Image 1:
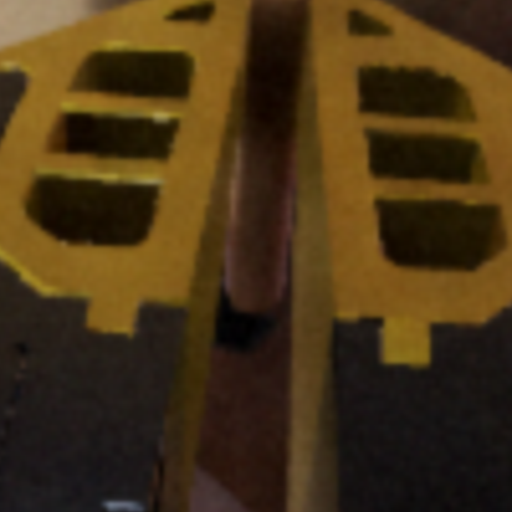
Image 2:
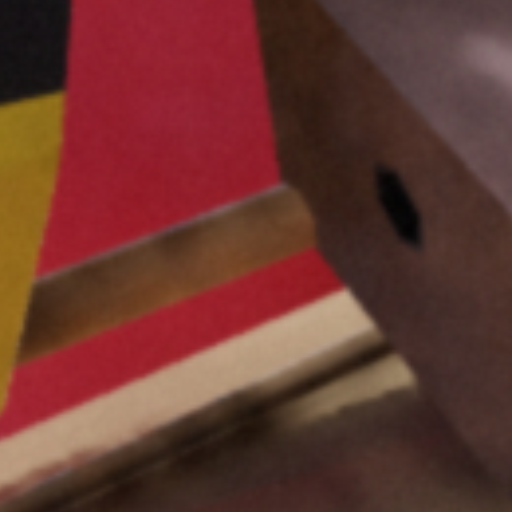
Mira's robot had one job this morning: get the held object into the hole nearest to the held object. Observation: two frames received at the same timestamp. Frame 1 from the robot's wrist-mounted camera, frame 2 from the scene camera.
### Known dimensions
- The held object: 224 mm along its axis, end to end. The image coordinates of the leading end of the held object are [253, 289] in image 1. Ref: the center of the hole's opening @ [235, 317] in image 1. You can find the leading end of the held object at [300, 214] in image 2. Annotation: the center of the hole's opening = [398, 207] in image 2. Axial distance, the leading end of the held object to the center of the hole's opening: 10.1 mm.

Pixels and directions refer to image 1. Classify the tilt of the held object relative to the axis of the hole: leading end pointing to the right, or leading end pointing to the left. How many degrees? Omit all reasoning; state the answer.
1° right
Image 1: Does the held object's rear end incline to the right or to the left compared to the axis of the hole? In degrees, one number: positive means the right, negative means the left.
-1
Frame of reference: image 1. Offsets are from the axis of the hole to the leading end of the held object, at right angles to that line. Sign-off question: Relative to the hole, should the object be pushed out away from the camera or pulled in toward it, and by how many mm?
Out away from the camera, 3.0 mm
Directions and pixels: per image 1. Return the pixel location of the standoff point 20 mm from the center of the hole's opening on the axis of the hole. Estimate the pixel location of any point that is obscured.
[245, 217]
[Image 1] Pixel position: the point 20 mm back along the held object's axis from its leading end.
[263, 183]
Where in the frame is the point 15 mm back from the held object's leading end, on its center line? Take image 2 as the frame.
[164, 267]
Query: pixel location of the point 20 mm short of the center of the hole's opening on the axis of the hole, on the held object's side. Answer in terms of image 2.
[228, 277]
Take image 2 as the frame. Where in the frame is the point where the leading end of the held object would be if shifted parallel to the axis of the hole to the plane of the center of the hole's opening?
[382, 181]
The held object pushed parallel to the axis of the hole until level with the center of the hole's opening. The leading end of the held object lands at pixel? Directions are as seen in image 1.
[247, 338]
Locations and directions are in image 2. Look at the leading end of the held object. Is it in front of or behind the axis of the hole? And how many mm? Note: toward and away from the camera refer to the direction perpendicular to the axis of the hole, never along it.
1.4 mm behind
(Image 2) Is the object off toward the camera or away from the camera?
away from the camera
